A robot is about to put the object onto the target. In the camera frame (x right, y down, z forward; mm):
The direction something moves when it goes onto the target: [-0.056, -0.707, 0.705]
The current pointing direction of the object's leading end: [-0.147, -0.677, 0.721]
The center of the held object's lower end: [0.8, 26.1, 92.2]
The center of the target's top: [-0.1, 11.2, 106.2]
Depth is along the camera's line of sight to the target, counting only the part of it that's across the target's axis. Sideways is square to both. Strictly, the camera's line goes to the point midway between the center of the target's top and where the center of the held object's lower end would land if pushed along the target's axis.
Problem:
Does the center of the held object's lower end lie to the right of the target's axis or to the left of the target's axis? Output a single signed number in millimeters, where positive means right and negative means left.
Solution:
-0.2
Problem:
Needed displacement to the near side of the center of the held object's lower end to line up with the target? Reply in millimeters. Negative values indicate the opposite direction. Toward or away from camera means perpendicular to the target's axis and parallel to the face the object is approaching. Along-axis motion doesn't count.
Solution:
0.6
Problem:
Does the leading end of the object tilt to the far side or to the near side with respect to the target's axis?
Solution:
far side
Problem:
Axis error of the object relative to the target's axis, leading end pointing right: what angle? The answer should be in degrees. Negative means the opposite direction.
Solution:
-5
